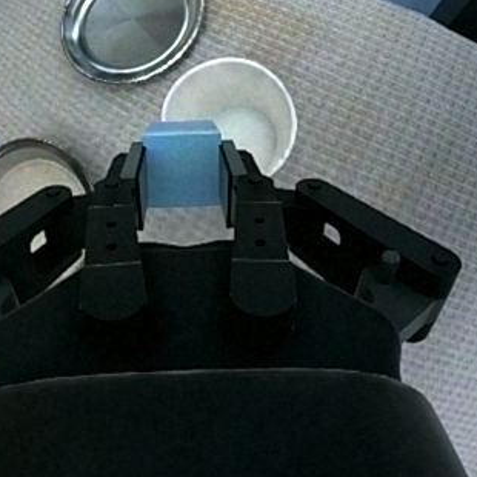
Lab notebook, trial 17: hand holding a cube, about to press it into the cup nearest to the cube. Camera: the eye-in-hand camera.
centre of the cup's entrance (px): (226, 122)
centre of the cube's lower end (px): (182, 151)
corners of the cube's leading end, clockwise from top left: (149, 121), (213, 119), (214, 180), (152, 182)
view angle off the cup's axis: 14°
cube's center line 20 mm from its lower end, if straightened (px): (172, 145)
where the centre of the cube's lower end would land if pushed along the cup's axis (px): (188, 155)
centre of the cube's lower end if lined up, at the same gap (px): (223, 115)

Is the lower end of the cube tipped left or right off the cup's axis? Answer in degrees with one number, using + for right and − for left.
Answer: -13

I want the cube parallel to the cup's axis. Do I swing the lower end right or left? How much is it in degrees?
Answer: 13° right

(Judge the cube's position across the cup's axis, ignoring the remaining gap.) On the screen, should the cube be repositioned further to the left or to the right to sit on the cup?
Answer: It should be repositioned further to the right.

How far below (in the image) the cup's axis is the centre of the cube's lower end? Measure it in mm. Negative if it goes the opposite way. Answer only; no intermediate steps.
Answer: +17.6

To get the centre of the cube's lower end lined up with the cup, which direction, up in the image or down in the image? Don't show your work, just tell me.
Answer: up

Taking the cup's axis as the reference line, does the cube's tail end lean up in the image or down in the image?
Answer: down

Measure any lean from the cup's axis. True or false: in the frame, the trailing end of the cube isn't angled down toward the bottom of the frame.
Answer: False
